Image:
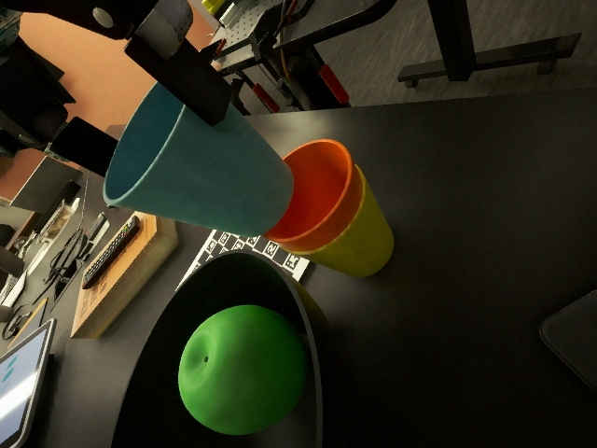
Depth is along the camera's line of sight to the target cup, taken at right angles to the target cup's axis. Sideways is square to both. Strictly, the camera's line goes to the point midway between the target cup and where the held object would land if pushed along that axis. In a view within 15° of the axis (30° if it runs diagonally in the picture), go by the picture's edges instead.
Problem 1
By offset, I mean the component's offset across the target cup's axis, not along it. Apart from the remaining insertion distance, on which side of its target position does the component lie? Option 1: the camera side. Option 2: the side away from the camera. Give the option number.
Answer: 2

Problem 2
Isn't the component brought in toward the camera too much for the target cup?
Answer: No

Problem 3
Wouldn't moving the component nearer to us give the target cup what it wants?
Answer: Yes

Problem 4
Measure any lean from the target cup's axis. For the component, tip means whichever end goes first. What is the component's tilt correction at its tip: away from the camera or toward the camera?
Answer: The tip needs 4° toward the camera.

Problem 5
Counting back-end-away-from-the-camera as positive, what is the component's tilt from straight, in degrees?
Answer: -4 degrees

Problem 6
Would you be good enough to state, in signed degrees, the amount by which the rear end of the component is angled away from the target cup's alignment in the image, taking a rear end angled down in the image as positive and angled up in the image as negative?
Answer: +5°

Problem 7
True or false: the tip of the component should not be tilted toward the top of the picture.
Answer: True

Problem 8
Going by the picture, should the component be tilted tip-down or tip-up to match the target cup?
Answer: tip-down

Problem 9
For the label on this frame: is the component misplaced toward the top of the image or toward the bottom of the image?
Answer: Bottom

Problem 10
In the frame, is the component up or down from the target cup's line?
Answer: It's down from the line in the frame.

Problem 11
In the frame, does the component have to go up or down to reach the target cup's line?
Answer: It has to go up in the frame.
